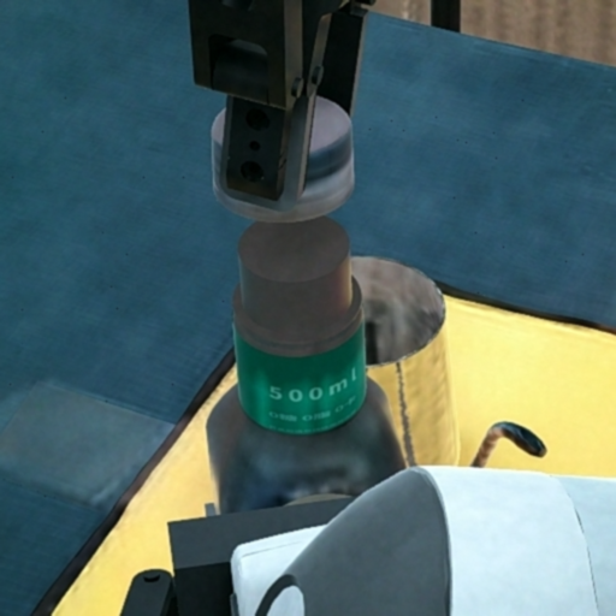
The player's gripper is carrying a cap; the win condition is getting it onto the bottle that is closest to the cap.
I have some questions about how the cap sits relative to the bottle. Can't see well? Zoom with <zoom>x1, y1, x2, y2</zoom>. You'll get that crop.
<zoom>170, 60, 410, 300</zoom>
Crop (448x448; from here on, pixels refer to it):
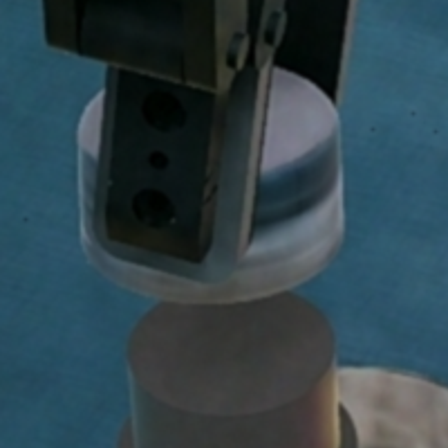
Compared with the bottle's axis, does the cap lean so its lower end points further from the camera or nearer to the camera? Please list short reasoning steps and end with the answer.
If it were straight, the cap would be seen about 53° from end-on
It's seen about 59° from end-on
Its tail end leans 59 - 53 = 6° further from the camera, so its lower end points nearer to the camera
=> Nearer
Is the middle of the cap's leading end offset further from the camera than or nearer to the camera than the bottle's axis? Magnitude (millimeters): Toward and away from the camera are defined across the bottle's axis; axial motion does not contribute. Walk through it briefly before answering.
Lower end at (212, 236), bottle at (231, 346)
Gap along the axis ≈ 14.3 mm
Pushed straight on, it lands at (217, 311)
Its miss has a component of 35.9 px further from the camera
Scale that way ≈ 4.12 px/mm
Offset = 35.9 / 4.12 = 8.7 mm
=> 8.7 mm further
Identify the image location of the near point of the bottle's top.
(235, 414)
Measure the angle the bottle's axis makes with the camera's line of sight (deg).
51
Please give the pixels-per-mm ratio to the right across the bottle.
6.6
